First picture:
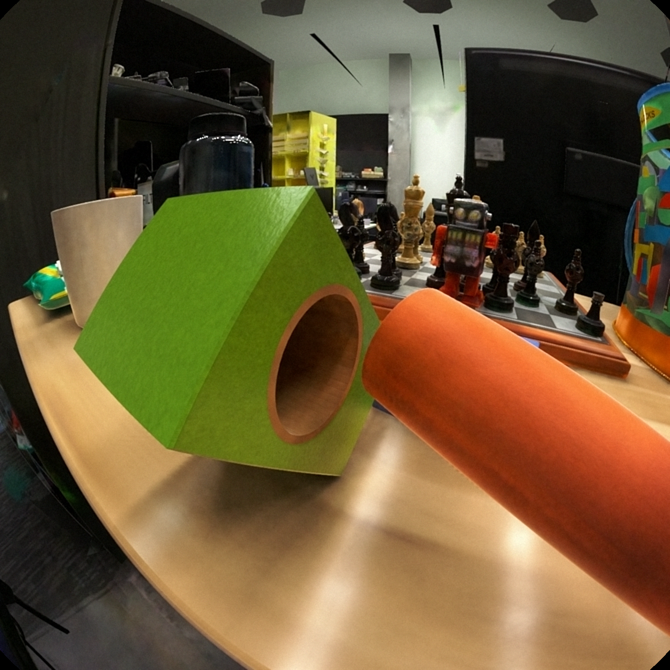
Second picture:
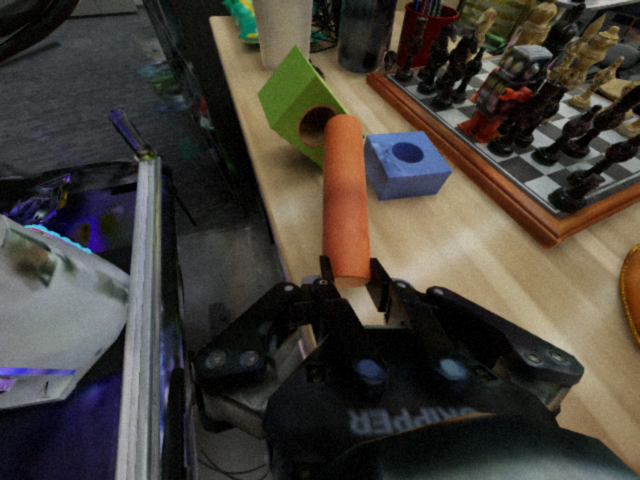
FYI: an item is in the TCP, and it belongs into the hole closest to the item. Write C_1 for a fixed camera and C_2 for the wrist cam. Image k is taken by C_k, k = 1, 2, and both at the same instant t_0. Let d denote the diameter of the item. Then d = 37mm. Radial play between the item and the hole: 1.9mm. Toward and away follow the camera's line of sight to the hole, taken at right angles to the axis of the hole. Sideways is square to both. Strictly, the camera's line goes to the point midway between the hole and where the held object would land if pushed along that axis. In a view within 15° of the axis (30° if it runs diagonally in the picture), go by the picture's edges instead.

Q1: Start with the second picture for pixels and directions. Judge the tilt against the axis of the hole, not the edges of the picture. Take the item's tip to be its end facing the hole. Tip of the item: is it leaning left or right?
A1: Right.

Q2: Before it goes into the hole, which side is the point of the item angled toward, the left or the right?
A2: It's angled toward the right.

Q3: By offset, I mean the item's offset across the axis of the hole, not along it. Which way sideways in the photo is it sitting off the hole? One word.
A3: right

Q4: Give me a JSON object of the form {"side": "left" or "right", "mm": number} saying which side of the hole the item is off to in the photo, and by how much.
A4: {"side": "right", "mm": 18.2}

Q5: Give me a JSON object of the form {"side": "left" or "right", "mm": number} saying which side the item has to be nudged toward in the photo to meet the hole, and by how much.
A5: {"side": "left", "mm": 18.2}
